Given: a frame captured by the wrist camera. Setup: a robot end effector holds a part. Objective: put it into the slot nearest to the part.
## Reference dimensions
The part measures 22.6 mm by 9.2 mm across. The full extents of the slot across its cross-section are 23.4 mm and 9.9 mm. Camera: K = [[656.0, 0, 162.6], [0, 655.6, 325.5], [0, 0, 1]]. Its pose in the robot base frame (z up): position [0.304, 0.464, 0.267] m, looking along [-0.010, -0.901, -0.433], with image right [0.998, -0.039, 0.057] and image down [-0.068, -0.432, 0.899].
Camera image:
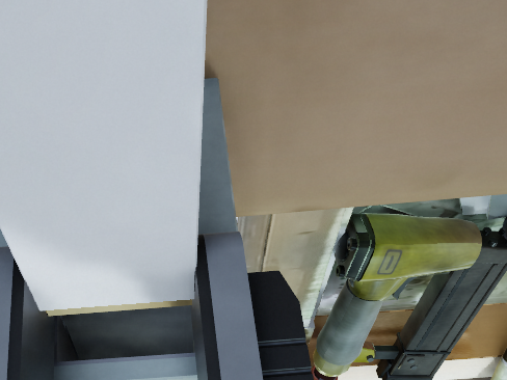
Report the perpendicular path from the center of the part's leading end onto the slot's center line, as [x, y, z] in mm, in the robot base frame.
[0.4, 0.0, 1.7]
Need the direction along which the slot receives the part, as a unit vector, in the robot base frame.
[0.00, -1.00, 0.00]
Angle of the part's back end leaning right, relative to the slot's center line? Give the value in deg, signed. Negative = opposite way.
0
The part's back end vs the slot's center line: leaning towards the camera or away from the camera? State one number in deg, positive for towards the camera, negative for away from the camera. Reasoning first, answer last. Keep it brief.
If it were straight, the part would be seen about 29° from end-on
It's seen about 27° from end-on
Its back end leans 29 - 27 = 2° towards the camera, so its leading end points away from the camera
Answer: 2
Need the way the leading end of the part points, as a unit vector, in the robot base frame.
[-0.01, -1.00, -0.03]
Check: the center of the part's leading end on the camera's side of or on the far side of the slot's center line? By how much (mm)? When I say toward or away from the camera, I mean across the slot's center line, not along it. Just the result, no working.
far side, 1.7 mm
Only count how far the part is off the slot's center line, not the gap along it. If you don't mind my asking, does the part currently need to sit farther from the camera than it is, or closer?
closer
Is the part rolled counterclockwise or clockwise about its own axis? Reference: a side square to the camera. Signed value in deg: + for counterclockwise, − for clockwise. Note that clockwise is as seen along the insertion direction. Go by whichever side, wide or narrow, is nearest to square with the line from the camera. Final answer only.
-7
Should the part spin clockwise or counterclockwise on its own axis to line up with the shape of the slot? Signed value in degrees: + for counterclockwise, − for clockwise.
-1
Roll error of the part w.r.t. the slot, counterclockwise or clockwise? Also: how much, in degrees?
counterclockwise, 1 deg
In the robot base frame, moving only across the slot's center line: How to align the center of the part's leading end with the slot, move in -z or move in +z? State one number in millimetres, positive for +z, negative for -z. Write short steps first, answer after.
Move right ≈ 0.1 mm, along [0.99, 0.00, -0.15]
Move away from the camera ≈ -1.7 mm, along [-0.15, 0.00, -0.99]
z: 0.1 × -0.15 + -1.7 × -0.99 = 1.7 mm
Answer: 1.7
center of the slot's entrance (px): (127, 329)
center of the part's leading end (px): (119, 297)
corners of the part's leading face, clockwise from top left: (47, 289), (190, 278), (193, 305), (47, 317)
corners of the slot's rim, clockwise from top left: (57, 308), (195, 298), (200, 352), (56, 362)
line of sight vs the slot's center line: 26 deg
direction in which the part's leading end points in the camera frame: [0.03, 0.40, 0.91]
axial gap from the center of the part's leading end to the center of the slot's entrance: 8.3 mm
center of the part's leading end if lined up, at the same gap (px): (122, 306)
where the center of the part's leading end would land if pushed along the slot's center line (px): (124, 320)
